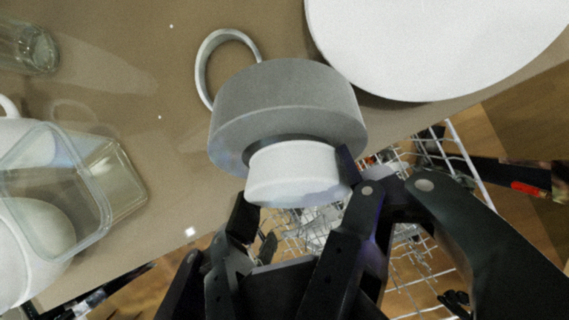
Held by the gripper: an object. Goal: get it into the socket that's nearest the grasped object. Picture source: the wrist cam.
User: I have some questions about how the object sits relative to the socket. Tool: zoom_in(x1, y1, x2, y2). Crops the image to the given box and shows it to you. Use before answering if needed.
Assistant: zoom_in(150, 80, 360, 290)
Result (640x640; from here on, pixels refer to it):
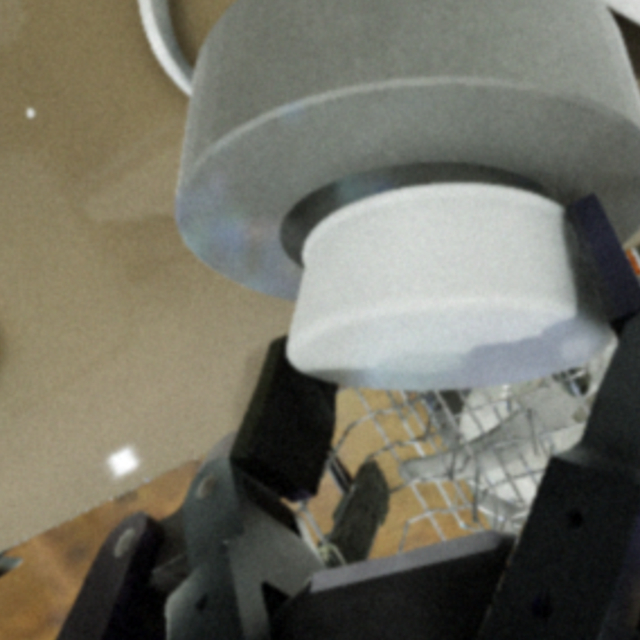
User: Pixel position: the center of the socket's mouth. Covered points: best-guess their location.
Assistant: (420, 240)
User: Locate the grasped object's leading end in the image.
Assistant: (440, 249)
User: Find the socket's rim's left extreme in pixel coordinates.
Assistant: (285, 252)
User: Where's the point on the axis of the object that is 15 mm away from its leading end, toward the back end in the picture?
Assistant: (444, 305)
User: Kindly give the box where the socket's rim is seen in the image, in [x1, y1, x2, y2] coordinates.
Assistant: [279, 162, 560, 289]
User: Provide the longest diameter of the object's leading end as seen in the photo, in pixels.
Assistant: 266 px
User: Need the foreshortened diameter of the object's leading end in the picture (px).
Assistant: 118 px
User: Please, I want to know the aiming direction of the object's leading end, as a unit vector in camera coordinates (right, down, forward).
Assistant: [-0.04, -0.89, 0.45]
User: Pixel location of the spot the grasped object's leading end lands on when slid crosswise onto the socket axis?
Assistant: (422, 257)
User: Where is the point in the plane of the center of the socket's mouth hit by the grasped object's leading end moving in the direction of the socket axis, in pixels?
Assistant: (438, 232)
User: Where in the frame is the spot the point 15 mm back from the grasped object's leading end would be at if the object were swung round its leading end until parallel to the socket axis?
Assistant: (446, 305)
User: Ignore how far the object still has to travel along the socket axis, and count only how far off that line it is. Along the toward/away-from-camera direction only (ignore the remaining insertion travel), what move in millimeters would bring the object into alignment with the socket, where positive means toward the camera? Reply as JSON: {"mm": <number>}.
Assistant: {"mm": -3.9}
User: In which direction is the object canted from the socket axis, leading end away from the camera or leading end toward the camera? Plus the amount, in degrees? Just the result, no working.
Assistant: Away, 1°
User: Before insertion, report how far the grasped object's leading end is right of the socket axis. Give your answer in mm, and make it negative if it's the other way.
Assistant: 4.9
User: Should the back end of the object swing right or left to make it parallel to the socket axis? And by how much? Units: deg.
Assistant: Right, 1°
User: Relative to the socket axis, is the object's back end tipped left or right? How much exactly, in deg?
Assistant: Left, 1°
